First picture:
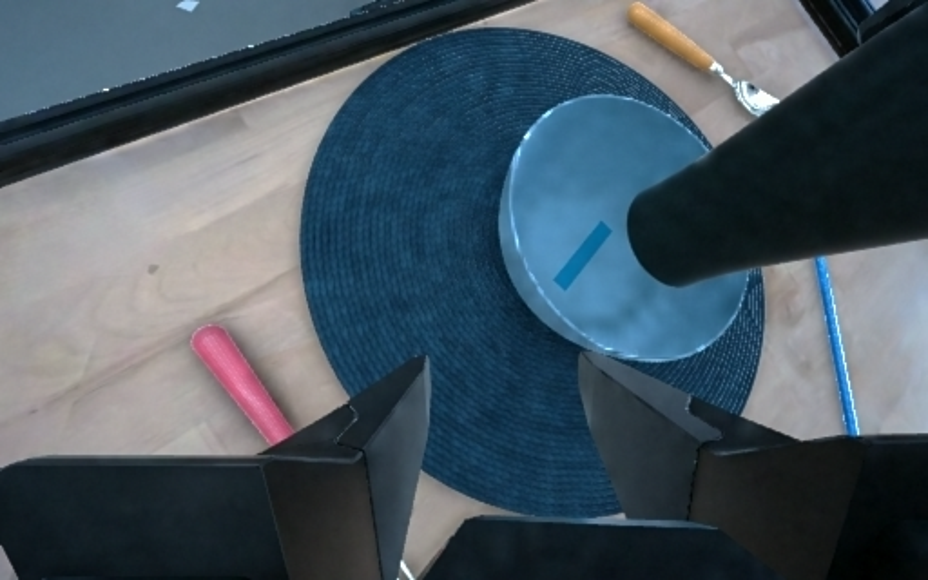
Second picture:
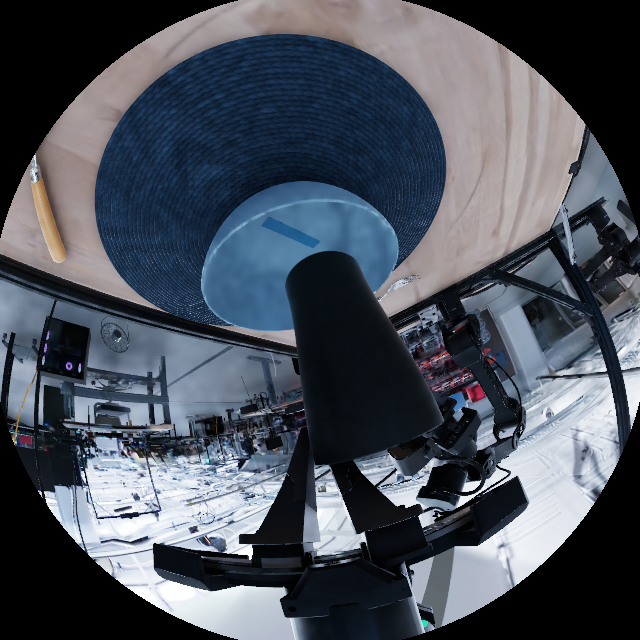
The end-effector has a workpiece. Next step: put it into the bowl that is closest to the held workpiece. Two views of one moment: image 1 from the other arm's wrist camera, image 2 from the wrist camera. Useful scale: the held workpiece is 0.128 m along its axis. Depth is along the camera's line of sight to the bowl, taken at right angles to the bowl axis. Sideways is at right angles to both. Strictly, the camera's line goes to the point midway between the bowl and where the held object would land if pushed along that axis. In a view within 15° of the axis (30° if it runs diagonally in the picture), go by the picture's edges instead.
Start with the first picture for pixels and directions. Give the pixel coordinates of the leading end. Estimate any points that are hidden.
(663, 238)
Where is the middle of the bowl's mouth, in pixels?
(639, 218)
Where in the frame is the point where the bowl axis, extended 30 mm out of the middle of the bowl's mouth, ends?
(678, 197)
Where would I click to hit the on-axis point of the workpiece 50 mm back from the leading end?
(750, 202)
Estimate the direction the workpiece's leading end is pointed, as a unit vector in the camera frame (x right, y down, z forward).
[-0.40, 0.23, 0.89]
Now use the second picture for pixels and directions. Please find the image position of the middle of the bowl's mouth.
(305, 285)
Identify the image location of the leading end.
(322, 278)
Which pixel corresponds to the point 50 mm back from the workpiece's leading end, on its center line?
(341, 331)
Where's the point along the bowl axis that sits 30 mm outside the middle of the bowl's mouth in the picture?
(314, 316)
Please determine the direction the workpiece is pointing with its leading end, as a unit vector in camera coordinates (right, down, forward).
[-0.25, -0.81, 0.52]
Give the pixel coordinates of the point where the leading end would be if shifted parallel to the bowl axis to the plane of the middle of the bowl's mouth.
(321, 274)
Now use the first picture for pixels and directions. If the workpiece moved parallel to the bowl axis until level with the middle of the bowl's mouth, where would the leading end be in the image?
(658, 241)
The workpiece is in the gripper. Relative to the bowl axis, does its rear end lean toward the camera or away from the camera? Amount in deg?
away, 6.9 deg
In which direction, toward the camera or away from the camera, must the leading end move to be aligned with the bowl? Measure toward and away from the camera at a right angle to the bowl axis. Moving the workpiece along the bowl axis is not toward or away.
toward
